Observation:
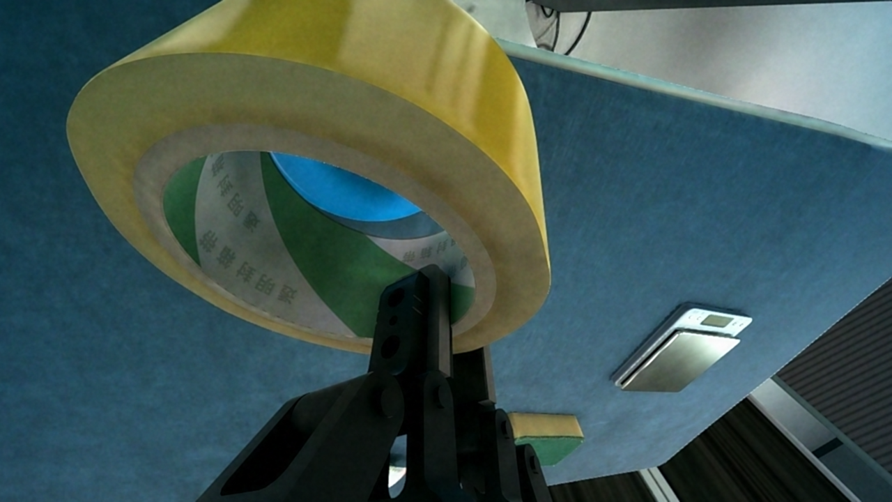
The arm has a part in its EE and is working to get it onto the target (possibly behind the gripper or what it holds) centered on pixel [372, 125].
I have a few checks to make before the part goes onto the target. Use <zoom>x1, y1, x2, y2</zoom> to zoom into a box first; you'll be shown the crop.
<zoom>90, 0, 590, 500</zoom>
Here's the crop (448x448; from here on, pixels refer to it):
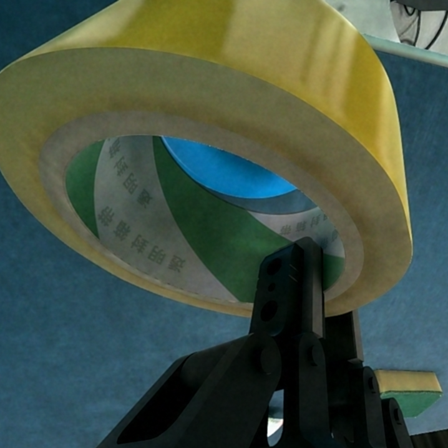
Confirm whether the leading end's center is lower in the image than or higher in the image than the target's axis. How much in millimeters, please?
0 mm
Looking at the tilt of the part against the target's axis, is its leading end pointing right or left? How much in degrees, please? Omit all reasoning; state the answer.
18° right
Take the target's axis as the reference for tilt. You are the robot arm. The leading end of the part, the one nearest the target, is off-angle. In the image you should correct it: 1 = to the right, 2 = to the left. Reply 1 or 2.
2
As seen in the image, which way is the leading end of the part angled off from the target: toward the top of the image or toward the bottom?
top
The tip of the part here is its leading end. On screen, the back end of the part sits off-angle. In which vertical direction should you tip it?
Up
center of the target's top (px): (253, 112)
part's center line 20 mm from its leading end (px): (241, 185)
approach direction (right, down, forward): [-0.20, -0.57, 0.80]
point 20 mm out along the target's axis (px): (253, 124)
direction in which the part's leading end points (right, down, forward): [0.12, -0.78, 0.61]
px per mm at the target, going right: 2.0
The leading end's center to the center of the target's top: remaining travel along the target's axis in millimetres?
Unclear from nearly end-on: roughly 36 to 53 mm. A side view would help.
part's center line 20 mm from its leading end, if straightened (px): (257, 171)
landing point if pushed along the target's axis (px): (253, 113)
